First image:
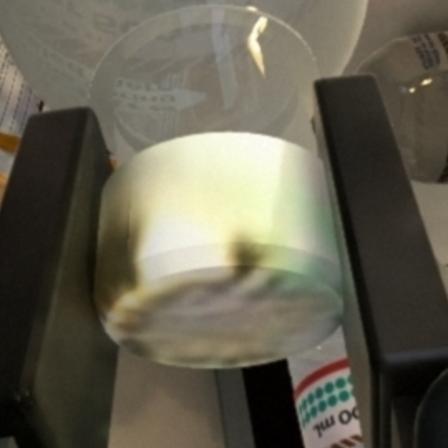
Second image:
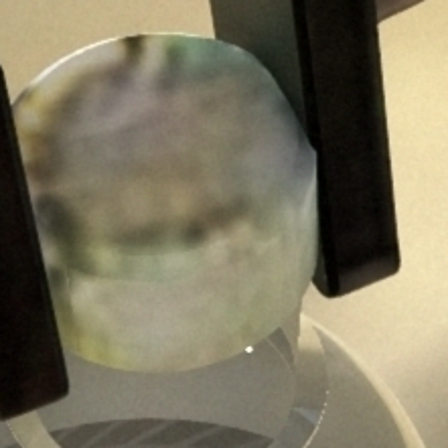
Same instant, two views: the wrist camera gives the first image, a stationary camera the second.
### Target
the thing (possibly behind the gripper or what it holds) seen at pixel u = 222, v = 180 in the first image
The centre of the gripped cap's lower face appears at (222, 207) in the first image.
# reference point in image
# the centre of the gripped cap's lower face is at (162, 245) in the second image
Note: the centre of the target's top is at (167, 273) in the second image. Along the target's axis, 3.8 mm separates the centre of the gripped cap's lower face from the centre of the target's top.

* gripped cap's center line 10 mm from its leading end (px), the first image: (225, 287)
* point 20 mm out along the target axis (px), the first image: (250, 334)
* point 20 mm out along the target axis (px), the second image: (173, 106)
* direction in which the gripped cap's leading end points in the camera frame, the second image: [0.04, 0.64, 0.77]
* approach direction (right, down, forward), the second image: [-0.04, 0.72, 0.69]
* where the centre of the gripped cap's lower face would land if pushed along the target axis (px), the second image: (162, 275)
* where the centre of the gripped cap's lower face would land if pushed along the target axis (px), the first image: (217, 181)
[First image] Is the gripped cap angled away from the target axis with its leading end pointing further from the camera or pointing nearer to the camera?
nearer
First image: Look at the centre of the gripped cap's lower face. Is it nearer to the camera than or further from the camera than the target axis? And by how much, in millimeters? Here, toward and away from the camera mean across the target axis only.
0 mm
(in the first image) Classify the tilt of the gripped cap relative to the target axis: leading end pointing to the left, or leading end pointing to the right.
right
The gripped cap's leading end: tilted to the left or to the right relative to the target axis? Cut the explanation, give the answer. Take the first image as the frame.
right
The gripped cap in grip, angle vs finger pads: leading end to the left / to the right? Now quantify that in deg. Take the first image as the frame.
right, 0.4°
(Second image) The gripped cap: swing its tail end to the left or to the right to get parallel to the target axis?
right
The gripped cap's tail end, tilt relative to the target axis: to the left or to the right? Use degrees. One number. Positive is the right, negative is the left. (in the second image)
-4.5
